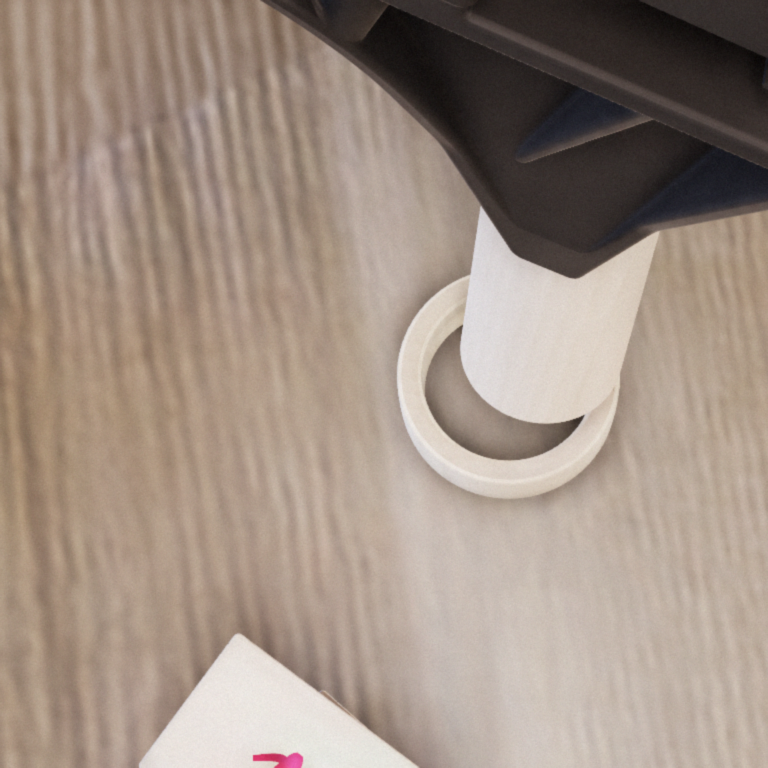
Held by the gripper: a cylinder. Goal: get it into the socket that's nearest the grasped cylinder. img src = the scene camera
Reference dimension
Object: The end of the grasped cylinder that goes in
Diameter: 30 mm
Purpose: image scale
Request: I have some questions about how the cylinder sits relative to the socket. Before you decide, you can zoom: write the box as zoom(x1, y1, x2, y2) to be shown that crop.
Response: zoom(388, 190, 768, 570)
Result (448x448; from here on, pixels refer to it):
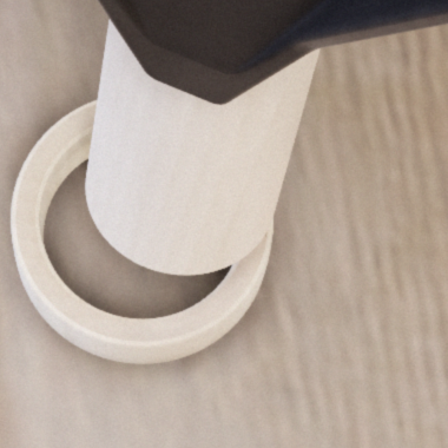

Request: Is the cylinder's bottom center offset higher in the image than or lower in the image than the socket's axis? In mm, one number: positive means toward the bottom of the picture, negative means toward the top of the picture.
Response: -2

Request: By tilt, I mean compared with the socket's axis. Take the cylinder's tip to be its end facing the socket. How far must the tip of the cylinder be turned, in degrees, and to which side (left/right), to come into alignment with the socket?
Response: 5 degrees, right

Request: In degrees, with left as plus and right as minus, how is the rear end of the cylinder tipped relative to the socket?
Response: -5°

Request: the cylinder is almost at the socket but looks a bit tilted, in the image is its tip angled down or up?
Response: its tip is angled down.

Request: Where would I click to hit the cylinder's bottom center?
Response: (180, 190)

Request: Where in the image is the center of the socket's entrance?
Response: (141, 217)

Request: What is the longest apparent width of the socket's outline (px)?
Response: 209 px

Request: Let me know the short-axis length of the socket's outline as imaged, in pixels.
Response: 202 px

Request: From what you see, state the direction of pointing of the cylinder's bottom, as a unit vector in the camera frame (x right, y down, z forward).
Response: [-0.05, 0.48, 0.88]

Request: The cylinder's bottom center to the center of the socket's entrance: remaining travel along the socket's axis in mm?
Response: Hard to tell from nearly end-on: roughly 0 to 19 mm. A side view would help.

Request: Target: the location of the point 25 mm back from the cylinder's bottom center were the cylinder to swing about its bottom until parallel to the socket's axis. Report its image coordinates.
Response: (183, 147)

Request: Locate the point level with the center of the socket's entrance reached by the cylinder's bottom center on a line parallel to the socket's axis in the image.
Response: (179, 205)
